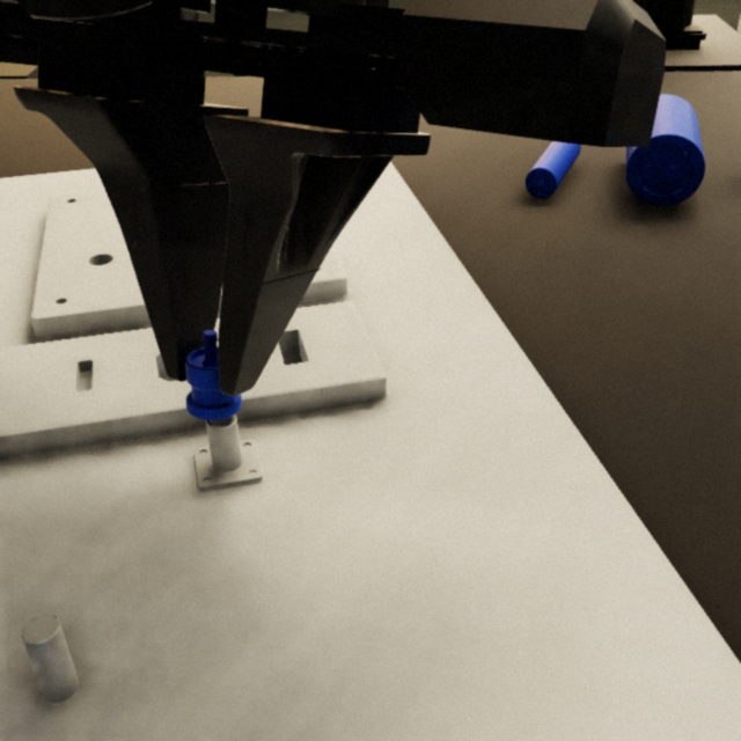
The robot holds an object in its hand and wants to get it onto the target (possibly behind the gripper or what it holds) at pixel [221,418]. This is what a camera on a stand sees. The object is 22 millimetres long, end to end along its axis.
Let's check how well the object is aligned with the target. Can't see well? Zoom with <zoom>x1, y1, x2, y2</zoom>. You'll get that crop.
<zoom>160, 300, 300, 440</zoom>
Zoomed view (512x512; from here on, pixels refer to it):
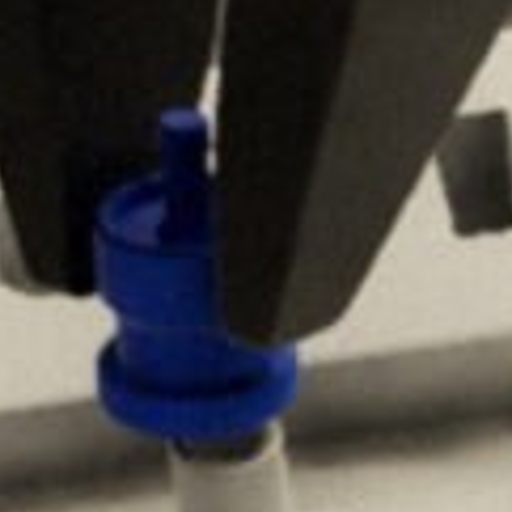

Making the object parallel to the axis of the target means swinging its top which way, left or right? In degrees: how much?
4° left

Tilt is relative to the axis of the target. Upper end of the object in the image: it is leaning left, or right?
right

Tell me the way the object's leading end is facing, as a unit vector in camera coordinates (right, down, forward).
[-0.03, 0.89, 0.46]

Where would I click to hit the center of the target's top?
[224, 435]

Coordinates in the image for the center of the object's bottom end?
[199, 392]

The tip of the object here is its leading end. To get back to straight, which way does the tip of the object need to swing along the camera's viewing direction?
Away from the camera

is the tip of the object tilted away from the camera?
no

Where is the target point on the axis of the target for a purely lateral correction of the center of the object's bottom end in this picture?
[219, 397]

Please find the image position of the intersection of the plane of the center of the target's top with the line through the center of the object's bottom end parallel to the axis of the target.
[204, 430]

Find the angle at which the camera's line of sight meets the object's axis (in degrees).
60

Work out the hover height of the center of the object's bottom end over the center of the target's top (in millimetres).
3.4

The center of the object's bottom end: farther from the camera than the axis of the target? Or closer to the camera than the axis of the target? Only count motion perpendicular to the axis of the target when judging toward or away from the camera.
Farther

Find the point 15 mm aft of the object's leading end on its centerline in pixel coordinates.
[188, 209]
